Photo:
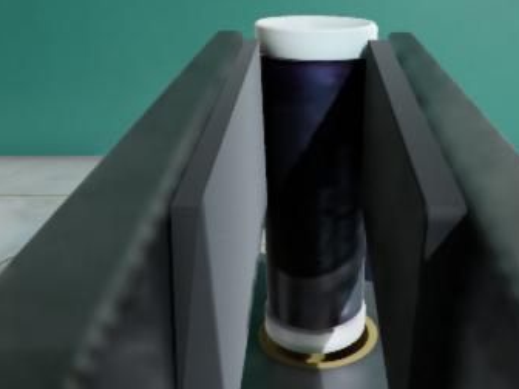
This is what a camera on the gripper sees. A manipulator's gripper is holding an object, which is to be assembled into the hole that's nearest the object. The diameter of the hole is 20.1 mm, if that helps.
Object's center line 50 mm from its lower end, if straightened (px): (315, 64)

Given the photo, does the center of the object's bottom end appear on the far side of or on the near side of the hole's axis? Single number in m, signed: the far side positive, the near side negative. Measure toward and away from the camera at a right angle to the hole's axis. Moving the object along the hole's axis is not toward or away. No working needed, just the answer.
-0.0002

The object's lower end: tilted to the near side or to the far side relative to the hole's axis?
Far side

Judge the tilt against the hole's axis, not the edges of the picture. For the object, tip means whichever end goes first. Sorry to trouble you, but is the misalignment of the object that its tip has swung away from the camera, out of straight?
Yes
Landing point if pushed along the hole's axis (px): (315, 332)
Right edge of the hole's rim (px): (368, 331)
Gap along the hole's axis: 0.0020 m
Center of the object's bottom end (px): (315, 323)
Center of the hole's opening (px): (317, 331)
